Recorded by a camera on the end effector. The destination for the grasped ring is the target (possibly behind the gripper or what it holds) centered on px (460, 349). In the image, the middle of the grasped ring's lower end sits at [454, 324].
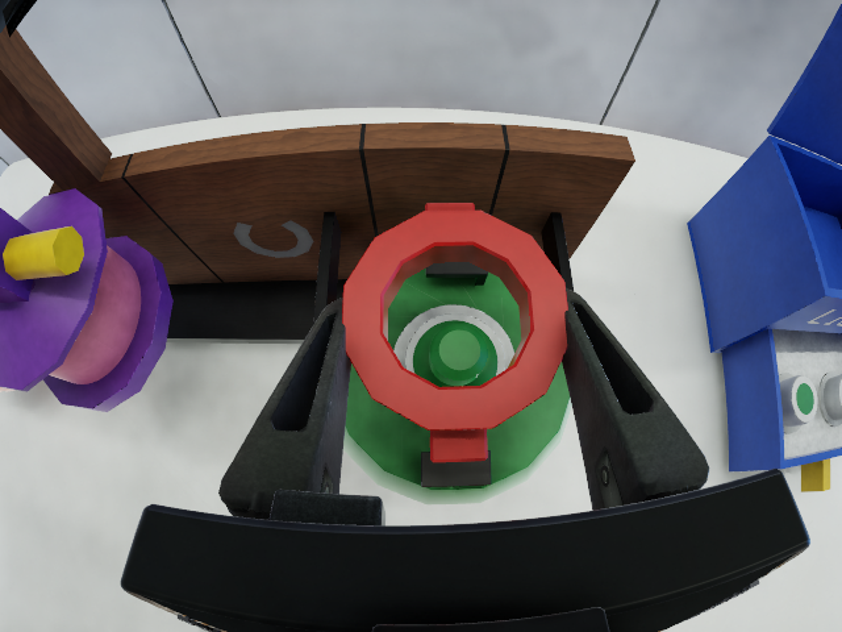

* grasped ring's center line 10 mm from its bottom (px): [456, 315]
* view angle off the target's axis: 15°
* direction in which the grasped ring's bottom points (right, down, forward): [0.02, 0.27, 0.96]
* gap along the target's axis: 17.1 mm
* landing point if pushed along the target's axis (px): [450, 340]
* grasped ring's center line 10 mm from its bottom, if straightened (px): [457, 313]

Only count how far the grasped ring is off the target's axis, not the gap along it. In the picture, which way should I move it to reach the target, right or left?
right

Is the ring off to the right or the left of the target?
It's off to the left.

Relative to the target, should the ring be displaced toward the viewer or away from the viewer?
Toward the viewer

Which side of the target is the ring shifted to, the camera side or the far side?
The far side, 2.1 mm.

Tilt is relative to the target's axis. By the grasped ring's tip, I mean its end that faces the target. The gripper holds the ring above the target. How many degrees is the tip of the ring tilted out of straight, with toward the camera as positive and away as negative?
-3°

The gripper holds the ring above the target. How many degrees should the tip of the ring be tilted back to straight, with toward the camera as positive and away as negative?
+3°
